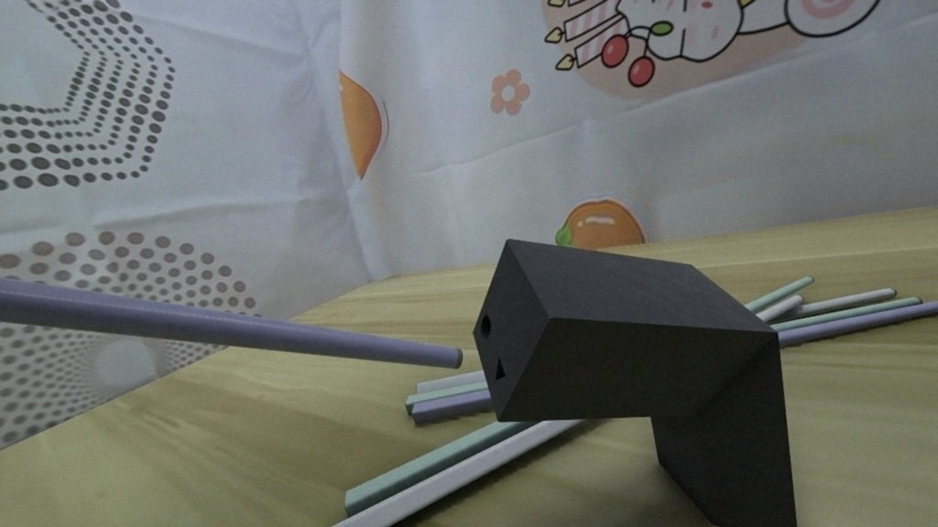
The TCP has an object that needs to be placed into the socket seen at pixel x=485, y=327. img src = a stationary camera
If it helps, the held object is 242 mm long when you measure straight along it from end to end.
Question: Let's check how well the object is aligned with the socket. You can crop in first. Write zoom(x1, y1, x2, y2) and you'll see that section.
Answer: zoom(310, 200, 610, 500)
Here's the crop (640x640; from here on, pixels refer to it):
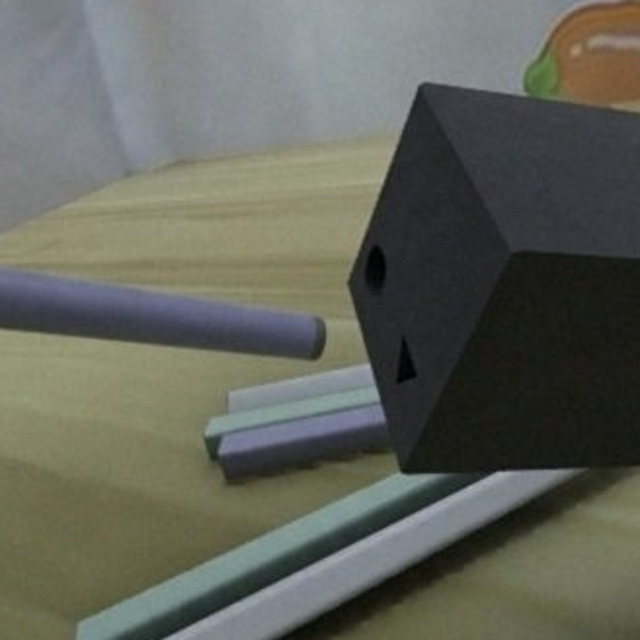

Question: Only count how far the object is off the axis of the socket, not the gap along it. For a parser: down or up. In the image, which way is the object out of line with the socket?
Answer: down

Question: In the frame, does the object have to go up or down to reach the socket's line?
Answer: It has to go up in the frame.

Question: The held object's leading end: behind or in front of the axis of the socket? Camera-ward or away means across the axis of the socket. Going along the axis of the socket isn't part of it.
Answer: in front
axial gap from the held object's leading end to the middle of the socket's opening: 8.8 mm
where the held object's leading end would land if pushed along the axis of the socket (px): [406, 341]
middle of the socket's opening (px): [375, 272]
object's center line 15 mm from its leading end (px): [158, 318]
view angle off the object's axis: 70°
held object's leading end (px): [319, 339]
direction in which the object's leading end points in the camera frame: [0.92, 0.21, 0.33]
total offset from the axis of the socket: 11.1 mm
